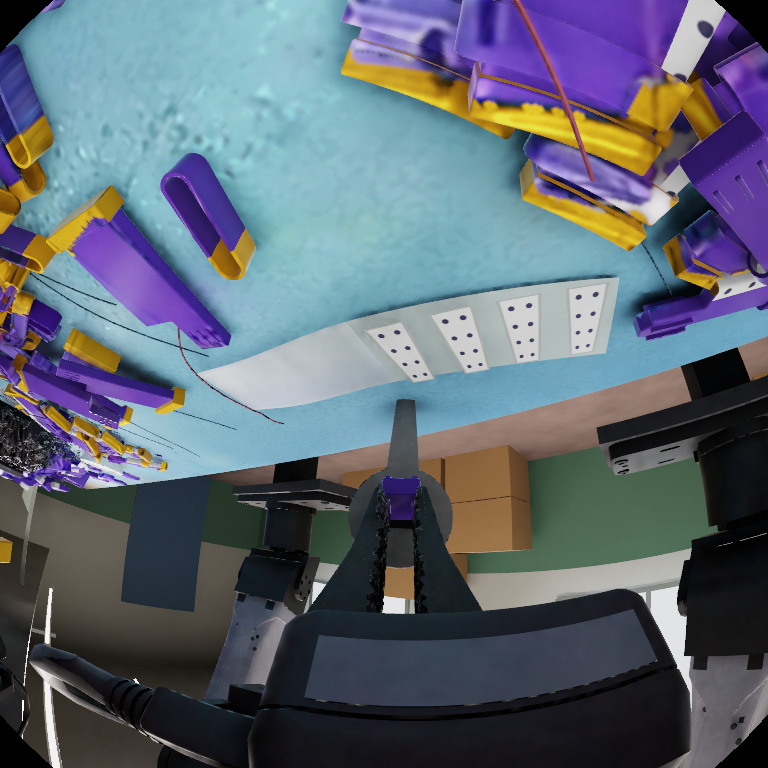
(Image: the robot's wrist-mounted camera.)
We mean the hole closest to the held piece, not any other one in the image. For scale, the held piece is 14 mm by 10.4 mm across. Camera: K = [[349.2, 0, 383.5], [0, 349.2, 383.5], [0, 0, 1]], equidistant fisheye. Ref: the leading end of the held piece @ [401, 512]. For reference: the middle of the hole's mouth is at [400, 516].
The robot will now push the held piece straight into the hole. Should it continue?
Not yet. Tilt the held piece's tail end 17.9° down in the image, pivoting on its leading end. Shift the held piece 0.6 mm up in the image. Then guide it straight in.
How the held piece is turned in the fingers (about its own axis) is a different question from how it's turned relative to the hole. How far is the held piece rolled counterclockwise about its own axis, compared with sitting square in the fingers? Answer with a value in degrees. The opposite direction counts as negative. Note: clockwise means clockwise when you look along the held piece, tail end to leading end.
-0.7
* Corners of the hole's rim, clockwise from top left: [385, 504], [416, 505], [415, 528], [384, 527]
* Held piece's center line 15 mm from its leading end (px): [401, 496]
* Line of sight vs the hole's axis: 6.4°
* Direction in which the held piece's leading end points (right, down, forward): [0.05, 0.72, 0.69]
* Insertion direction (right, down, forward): [0.05, 0.47, 0.88]
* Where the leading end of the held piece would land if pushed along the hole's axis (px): [401, 518]
